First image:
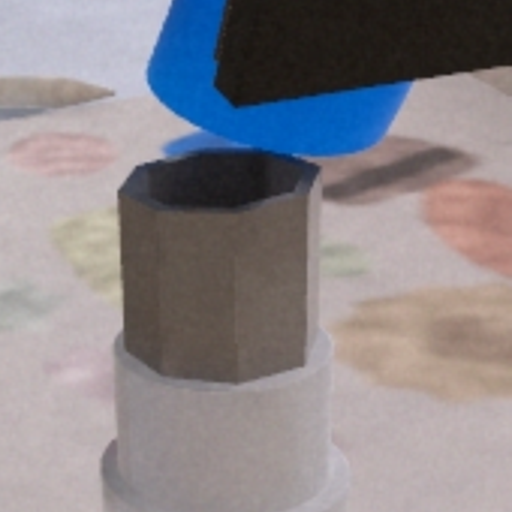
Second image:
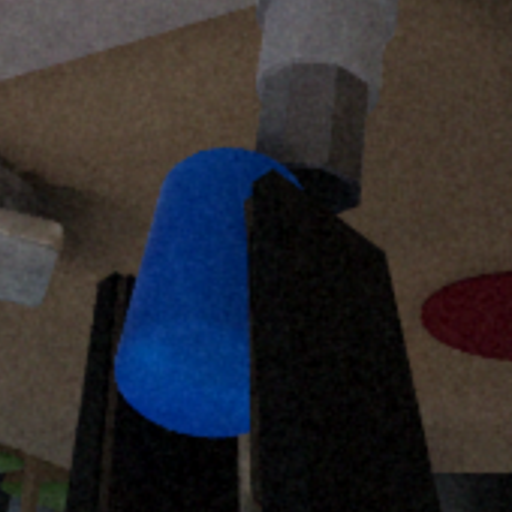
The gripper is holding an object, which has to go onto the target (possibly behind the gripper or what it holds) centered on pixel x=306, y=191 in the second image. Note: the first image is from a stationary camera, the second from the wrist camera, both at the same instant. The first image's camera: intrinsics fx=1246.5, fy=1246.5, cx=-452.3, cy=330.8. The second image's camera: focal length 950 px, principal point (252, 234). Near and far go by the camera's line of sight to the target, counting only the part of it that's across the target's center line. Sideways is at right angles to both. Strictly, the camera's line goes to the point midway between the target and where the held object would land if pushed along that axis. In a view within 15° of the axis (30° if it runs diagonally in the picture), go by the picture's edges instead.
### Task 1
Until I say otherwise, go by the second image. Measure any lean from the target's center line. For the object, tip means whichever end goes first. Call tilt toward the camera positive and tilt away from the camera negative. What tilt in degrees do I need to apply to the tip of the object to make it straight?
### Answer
+21.3°
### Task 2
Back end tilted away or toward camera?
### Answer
toward
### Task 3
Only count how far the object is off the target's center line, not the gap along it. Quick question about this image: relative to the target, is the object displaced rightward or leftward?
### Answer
It's displaced leftward.
